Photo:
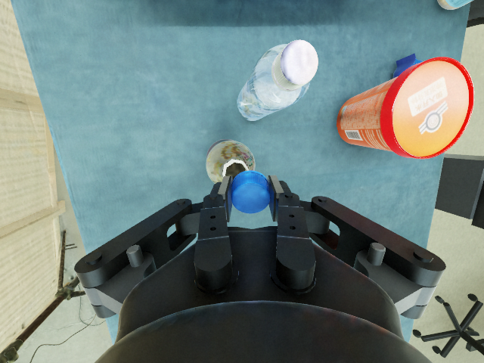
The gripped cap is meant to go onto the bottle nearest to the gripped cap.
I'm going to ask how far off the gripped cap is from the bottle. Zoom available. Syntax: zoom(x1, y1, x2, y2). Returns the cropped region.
zoom(210, 150, 310, 250)
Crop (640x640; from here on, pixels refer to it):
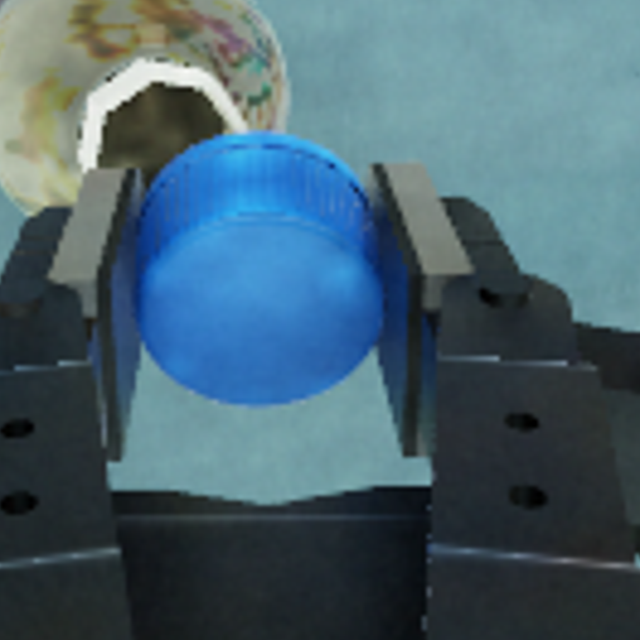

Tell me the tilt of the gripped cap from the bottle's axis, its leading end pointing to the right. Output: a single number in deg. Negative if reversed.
9

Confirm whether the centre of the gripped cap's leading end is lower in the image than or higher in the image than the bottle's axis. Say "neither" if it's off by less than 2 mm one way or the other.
lower

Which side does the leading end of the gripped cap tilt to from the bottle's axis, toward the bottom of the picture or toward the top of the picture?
up

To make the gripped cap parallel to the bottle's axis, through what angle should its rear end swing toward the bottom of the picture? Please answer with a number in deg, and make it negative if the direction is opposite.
-19

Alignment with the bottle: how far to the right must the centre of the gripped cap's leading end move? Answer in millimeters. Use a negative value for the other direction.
-8
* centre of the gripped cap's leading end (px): (255, 233)
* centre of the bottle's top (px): (168, 154)
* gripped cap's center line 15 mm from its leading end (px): (259, 302)
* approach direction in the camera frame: [-0.15, -0.22, 0.96]
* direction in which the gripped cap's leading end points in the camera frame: [0.01, -0.53, 0.85]

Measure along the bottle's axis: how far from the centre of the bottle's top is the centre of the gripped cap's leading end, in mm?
Hard to tell when looking along the axis: roughly 18 to 37 mm. A side view would help.
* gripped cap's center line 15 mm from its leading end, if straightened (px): (279, 264)
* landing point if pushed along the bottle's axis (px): (224, 195)
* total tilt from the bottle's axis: 21 degrees
